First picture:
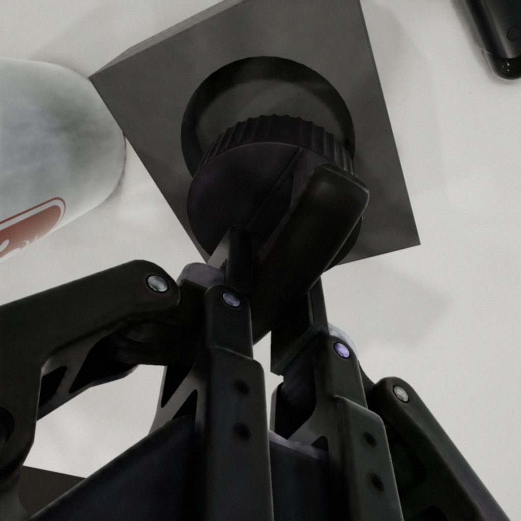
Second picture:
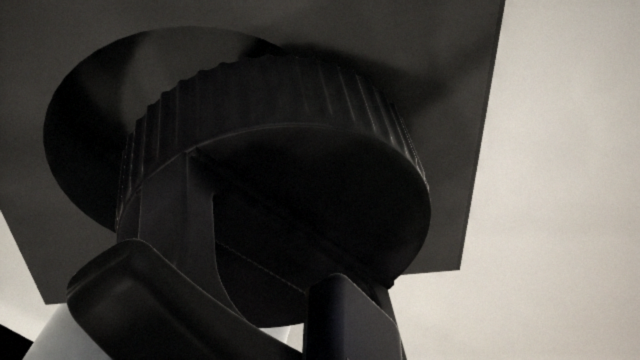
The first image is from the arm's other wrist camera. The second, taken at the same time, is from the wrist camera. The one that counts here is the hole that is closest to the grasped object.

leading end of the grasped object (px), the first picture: (277, 189)
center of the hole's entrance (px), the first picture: (266, 149)
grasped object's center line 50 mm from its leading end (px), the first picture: (264, 272)
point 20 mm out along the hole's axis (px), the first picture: (261, 172)
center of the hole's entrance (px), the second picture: (200, 154)
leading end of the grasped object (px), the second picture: (268, 169)
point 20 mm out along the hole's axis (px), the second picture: (197, 215)
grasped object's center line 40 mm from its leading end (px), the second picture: (288, 309)
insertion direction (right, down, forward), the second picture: [-0.09, -0.70, 0.71]
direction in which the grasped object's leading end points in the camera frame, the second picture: [-0.15, -0.72, 0.68]
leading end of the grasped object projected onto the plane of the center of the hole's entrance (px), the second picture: (267, 153)
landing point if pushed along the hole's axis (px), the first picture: (278, 182)

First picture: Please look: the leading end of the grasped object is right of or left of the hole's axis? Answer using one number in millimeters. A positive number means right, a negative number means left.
7.7

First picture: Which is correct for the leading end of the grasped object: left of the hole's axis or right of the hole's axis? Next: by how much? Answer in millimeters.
right, 7.7 mm

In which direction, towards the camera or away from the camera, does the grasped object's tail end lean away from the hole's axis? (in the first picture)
away

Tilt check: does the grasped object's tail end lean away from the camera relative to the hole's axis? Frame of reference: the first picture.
yes

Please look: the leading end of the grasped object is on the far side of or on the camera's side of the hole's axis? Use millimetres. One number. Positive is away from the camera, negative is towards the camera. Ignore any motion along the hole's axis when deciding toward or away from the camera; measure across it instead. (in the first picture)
14.3

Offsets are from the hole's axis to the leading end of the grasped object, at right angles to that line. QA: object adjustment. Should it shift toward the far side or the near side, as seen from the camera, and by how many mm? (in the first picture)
Near side, 14.3 mm

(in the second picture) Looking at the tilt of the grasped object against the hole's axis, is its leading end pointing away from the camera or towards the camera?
towards

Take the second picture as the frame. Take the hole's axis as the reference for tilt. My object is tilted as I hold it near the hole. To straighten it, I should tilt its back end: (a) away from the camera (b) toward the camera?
b
